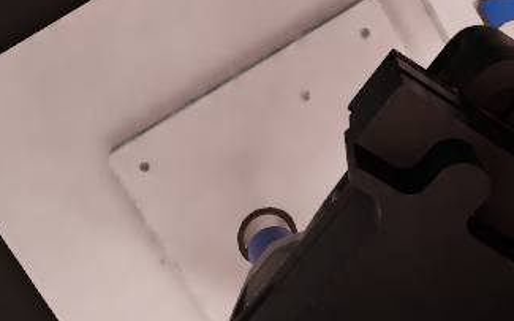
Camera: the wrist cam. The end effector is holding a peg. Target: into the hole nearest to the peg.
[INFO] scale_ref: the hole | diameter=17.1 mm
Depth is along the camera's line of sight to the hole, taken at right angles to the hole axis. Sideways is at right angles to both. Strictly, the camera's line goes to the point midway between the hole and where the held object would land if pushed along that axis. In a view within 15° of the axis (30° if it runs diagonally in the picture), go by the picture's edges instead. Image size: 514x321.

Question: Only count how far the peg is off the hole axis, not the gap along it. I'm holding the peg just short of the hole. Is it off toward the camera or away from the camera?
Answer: It's off toward the camera.

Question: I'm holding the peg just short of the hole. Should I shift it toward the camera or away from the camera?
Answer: I should shift it away from the camera.

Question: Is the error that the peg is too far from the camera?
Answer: No
